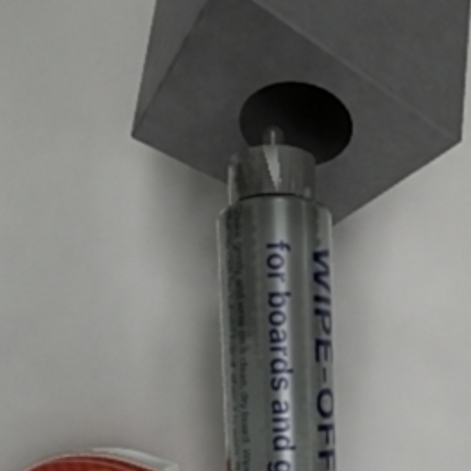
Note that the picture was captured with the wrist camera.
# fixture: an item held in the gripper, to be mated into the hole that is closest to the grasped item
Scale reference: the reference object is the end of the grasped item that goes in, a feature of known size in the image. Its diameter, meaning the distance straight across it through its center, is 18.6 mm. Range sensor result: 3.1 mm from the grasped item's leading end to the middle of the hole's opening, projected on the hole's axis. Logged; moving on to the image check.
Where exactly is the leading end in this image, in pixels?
(271, 127)

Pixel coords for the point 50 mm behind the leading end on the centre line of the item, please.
(281, 436)

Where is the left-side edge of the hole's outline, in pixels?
(238, 119)

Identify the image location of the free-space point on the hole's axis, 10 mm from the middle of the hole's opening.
(288, 181)

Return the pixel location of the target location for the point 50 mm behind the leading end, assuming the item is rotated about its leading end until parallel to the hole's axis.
(229, 429)

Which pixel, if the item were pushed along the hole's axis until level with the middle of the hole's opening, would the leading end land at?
(273, 110)

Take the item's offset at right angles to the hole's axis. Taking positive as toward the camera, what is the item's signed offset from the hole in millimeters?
+3.2 mm

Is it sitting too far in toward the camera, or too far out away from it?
Too far in toward the camera

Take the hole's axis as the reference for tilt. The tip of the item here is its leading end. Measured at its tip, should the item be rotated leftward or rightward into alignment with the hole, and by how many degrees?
Rightward, 10°

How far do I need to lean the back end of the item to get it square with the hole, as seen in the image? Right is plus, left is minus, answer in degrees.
-10°

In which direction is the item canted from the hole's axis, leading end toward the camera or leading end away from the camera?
toward

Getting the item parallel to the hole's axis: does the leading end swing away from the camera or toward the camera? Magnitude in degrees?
away, 13°
